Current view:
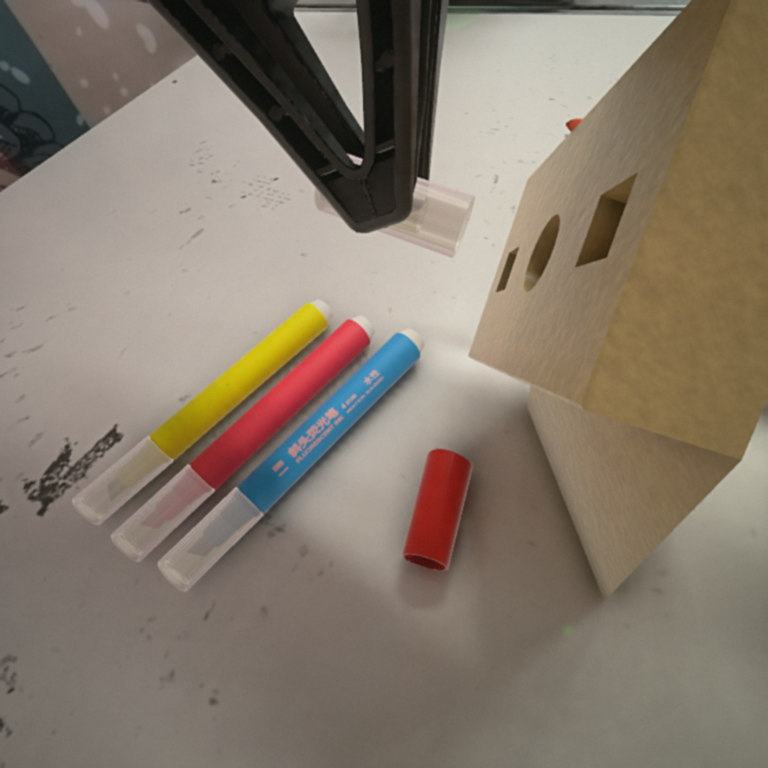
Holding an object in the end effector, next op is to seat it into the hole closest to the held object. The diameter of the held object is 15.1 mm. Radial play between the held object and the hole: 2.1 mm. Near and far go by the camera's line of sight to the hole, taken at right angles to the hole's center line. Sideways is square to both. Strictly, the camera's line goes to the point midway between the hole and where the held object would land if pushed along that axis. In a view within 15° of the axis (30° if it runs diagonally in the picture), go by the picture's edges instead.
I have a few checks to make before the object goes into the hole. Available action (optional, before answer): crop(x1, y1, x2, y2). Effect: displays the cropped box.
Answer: crop(400, 100, 640, 340)
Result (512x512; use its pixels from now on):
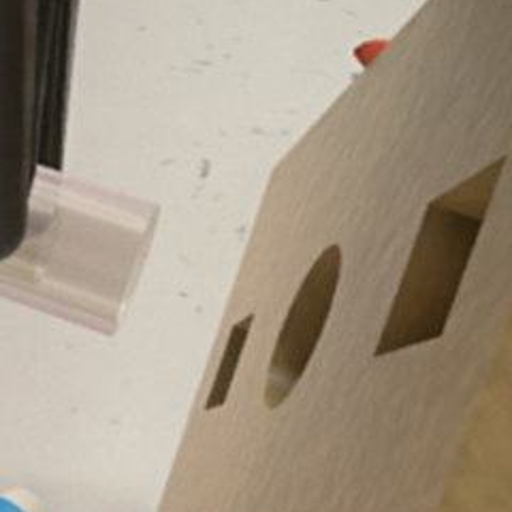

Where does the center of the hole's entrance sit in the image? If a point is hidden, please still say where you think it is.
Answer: x=300, y=329

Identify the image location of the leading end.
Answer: x=136, y=272

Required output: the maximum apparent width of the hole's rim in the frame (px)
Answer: 178 px

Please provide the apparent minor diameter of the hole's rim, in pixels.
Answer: 39 px

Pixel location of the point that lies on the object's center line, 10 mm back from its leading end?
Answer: x=54, y=244

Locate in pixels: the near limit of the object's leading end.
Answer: x=130, y=270

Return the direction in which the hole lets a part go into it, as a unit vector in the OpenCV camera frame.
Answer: [0.95, 0.30, 0.02]

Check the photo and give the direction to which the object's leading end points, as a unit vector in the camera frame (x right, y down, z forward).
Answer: [0.92, 0.36, -0.12]

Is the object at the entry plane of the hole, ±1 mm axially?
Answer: No

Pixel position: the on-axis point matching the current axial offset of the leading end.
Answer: x=134, y=275

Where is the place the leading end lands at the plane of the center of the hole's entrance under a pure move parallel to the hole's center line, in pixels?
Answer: x=304, y=326

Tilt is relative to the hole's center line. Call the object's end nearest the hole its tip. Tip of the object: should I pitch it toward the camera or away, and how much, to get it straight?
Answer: Away, 9°

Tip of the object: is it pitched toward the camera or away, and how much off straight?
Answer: Toward, 9°

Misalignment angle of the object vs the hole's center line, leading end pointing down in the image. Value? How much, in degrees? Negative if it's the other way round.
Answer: 1
